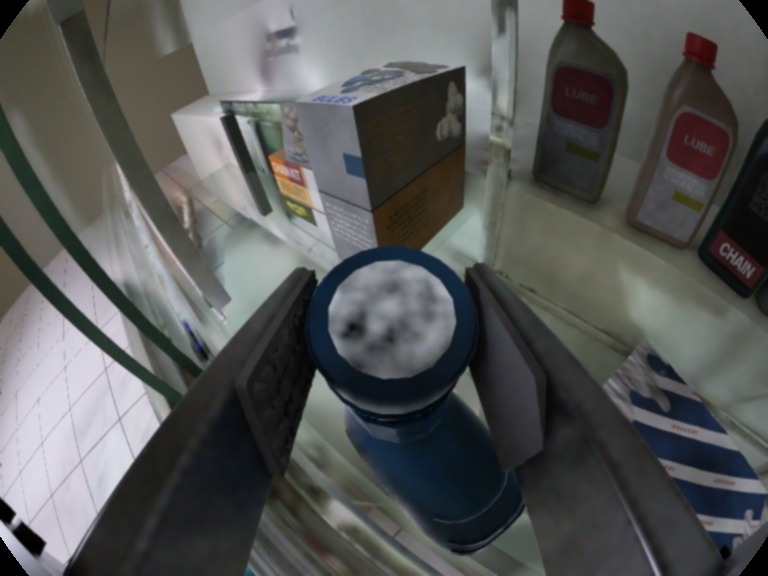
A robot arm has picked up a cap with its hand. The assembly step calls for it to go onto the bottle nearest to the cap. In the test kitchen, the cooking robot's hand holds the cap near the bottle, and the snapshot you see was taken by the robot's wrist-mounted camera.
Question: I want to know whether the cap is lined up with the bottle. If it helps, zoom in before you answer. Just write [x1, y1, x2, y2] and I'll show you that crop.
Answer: [300, 220, 560, 480]
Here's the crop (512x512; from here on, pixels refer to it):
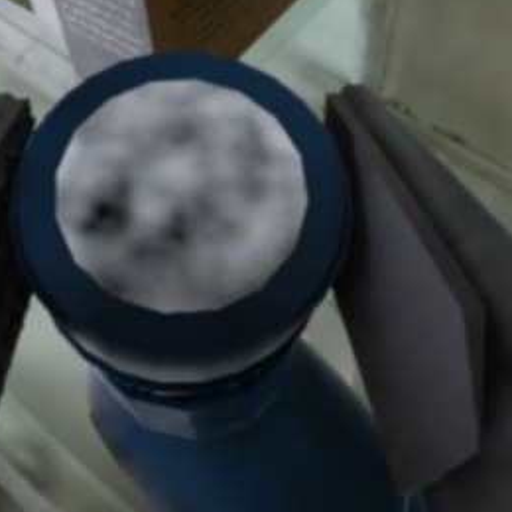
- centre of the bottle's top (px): [186, 300]
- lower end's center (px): [181, 252]
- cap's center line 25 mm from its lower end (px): [180, 187]
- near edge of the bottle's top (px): [209, 407]
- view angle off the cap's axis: 17°
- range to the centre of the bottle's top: 9.9 cm
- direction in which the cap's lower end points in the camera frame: [0.02, 0.46, 0.89]
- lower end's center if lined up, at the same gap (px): [180, 272]
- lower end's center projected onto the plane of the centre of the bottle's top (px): [187, 281]
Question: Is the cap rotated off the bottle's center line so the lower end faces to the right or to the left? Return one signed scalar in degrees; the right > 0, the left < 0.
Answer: -3
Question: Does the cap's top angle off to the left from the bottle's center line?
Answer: no
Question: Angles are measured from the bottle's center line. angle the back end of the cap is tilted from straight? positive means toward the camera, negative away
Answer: +14°
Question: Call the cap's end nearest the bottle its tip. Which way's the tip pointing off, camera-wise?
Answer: Away from the camera.
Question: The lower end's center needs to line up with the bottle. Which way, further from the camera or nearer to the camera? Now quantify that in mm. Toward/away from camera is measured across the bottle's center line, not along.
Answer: nearer, 3.2 mm
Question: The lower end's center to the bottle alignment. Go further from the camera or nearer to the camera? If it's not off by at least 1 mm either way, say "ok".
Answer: nearer
